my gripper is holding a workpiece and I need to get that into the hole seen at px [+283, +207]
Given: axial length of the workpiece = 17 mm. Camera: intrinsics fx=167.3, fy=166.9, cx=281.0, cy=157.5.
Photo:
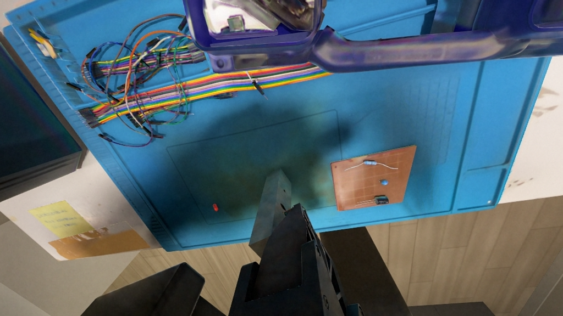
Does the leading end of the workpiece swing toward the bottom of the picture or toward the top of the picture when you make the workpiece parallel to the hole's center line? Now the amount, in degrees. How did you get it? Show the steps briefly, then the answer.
Leading end at [284, 215]
10 mm back along its center line: [295, 210]
If it were straight, that would be at [295, 210]
The difference has a component of 0.4 px toward the top of the picture
At about 1.3 px/mm, that's 0.4 / 1.3 = 0.3 mm
Its tail end leans asin(0.3 / 10) = 2° that way, so its leading end points toward the bottom of the picture
Answer: 2° up

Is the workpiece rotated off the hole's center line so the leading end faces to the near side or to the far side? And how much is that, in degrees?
8° to the near side
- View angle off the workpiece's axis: 76°
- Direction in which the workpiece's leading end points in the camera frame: [-0.87, 0.48, 0.11]
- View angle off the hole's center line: 68°

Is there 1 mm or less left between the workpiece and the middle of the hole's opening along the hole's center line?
Yes
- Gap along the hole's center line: 0.8 mm
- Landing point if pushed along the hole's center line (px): [283, 215]
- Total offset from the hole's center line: 9.2 mm
